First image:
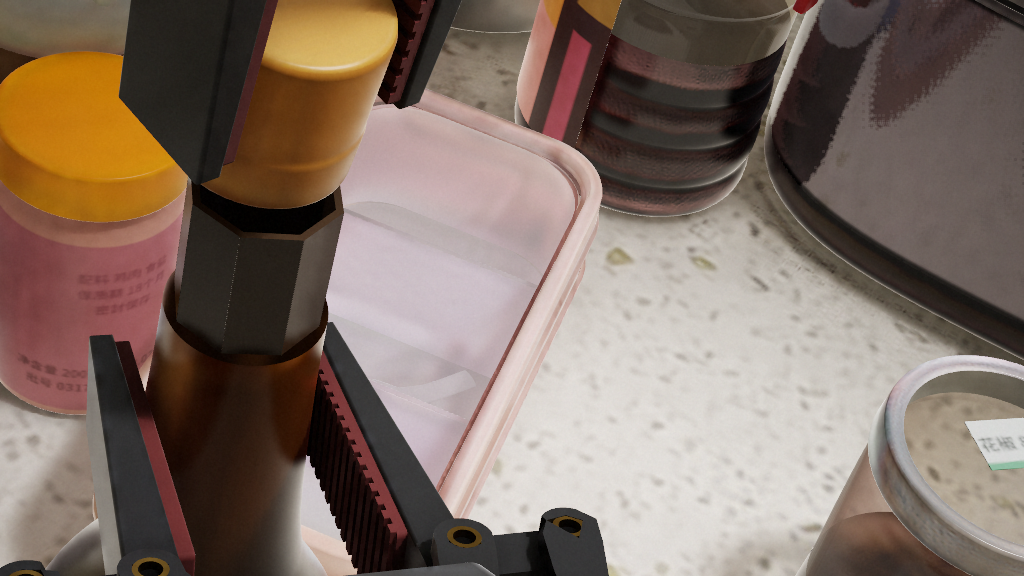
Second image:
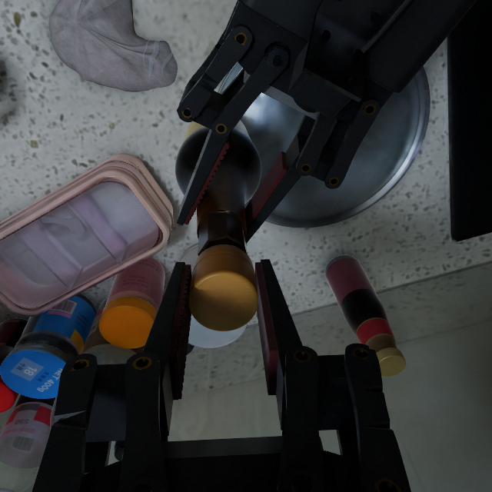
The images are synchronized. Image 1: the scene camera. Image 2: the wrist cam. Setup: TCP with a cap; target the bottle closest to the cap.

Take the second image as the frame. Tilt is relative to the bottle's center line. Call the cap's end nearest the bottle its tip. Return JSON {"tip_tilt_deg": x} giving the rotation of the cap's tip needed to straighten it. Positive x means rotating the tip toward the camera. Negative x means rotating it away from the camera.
{"tip_tilt_deg": 6}
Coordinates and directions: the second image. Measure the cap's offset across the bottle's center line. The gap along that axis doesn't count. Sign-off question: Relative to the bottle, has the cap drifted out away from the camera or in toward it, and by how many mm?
Out away from the camera, 4.1 mm
